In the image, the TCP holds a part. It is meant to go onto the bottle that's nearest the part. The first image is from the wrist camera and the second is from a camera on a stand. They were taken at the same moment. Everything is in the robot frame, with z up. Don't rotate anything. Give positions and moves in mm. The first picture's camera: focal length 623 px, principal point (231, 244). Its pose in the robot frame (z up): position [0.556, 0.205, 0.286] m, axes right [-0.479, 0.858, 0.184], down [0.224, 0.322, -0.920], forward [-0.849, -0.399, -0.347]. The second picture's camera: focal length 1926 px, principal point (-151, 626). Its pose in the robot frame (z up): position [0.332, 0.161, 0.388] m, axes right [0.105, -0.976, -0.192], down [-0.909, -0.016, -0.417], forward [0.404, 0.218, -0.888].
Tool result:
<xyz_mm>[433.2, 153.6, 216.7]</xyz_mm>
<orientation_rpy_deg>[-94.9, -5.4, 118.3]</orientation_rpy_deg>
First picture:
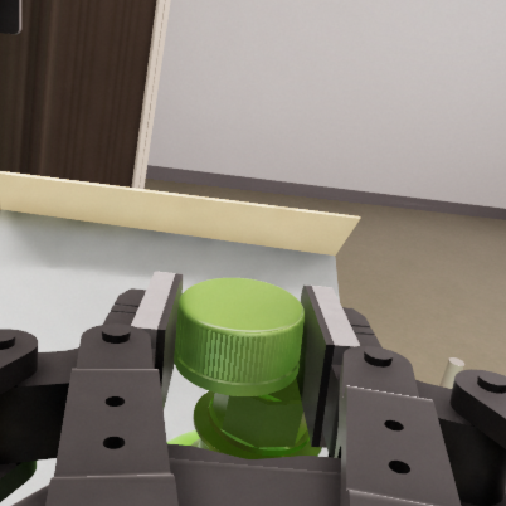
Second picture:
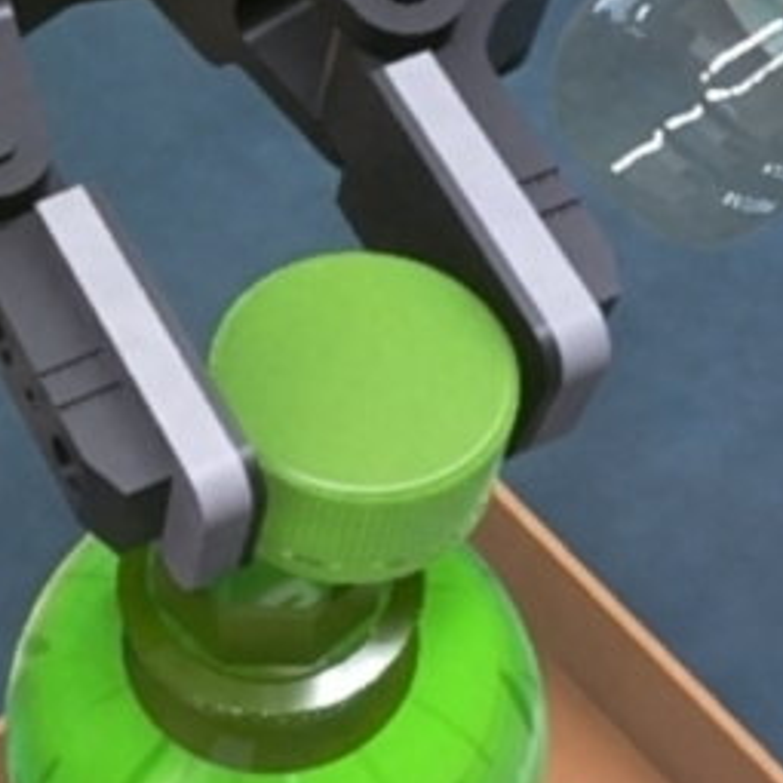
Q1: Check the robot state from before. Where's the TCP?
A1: [433.2, 153.6, 216.7]

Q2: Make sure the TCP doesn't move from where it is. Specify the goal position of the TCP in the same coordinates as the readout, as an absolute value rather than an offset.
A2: [433.2, 153.6, 216.7]

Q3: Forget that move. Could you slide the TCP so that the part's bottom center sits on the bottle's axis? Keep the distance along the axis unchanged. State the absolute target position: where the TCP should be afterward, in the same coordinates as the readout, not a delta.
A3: [427.7, 161.1, 216.7]

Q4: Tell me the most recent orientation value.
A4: [-94.9, -5.4, 118.3]
